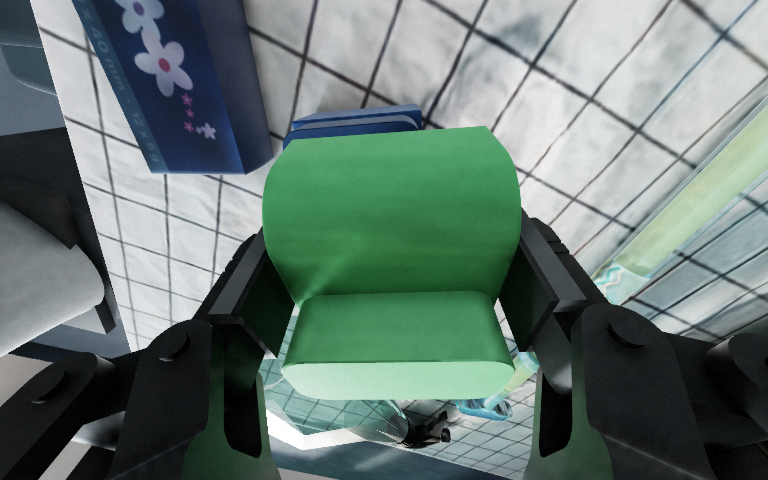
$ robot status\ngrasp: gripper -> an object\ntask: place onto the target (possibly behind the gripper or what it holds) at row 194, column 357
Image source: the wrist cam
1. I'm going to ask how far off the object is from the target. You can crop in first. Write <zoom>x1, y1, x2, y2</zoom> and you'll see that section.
<zoom>180, 10, 600, 430</zoom>
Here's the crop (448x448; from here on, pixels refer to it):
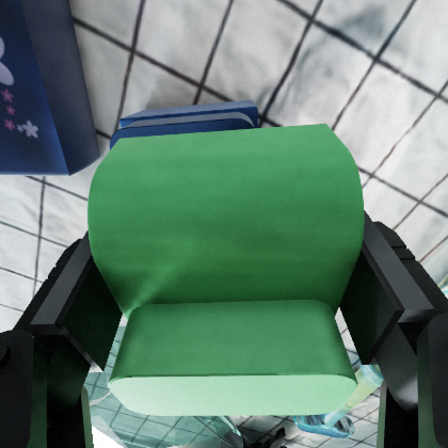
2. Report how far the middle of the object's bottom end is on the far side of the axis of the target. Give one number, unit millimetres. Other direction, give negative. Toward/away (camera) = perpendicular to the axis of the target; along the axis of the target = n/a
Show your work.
Leading end at [226, 216], target at [189, 196]
Gap along the axis ≈ 19.2 mm
Pushed straight on, it lands at [227, 196]
Its miss has a component of 8.9 px to the near side
Scale that way ≈ 2.14 px/mm
Offset = 8.9 / 2.14 = 4.2 mm
Answer: -4.2
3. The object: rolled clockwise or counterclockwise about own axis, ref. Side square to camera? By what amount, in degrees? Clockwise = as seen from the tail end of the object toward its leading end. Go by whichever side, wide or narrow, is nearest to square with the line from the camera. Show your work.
Across its leading end, its midline runs from [144, 220] to [311, 211]
Square to the camera, that would run from [143, 217] to [310, 215]
So it's rolled about 3° counterclockwise
Answer: Counterclockwise, 3 degrees
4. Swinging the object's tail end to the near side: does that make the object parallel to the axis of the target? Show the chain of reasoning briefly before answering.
Leading end at [226, 216]
50 mm back along its center line: [227, 341]
If it were straight, that would be at [219, 319]
The difference has a component of 22.9 px to the far side
At about 3.03 px/mm, that's 22.9 / 3.03 = 7.6 mm
Its tail end leans asin(7.6 / 50) = 9° that way, so its leading end points to the near side
Answer: Yes
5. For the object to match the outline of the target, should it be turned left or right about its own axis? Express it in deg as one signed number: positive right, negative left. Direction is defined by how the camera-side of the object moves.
-1
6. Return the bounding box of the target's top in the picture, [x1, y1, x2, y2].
[102, 115, 258, 255]
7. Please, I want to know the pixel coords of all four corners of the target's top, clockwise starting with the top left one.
[102, 128], [258, 115], [258, 251], [139, 255]
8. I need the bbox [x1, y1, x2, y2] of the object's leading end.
[117, 122, 328, 275]
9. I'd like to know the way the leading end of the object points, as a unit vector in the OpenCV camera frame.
[0.02, -0.67, 0.74]
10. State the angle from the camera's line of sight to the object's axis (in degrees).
36 degrees
